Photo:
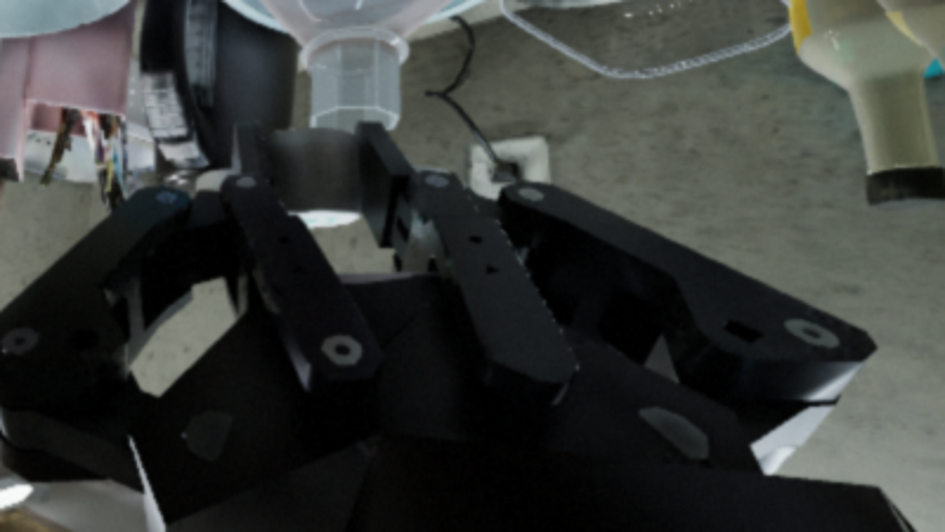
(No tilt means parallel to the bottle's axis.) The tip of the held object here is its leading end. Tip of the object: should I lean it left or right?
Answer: Right.
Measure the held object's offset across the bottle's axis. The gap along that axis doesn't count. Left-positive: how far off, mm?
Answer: 15 mm
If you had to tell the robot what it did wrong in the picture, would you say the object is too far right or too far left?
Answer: I'd say it's too far left.
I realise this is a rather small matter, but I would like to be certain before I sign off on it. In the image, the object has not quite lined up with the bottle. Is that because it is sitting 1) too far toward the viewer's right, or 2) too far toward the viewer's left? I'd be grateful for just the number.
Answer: 2
